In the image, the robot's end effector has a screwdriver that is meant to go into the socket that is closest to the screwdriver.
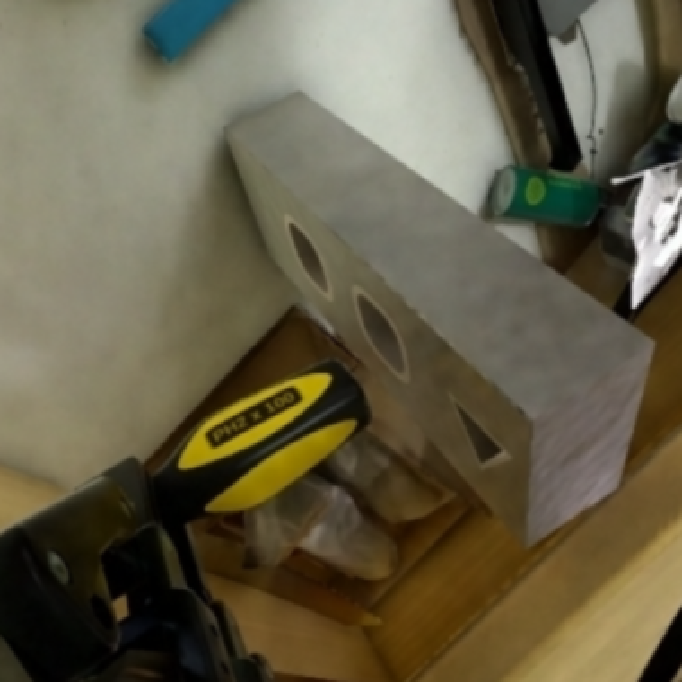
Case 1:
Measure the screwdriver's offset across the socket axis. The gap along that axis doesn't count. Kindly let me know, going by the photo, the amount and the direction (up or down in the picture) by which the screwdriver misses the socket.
Down, 11 mm

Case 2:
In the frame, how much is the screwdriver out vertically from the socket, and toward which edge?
11 mm, toward the bottom edge

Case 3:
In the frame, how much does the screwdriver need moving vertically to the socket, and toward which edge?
11 mm, toward the top edge

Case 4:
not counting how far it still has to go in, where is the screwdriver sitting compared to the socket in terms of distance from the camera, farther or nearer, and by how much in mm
nearer, 8 mm
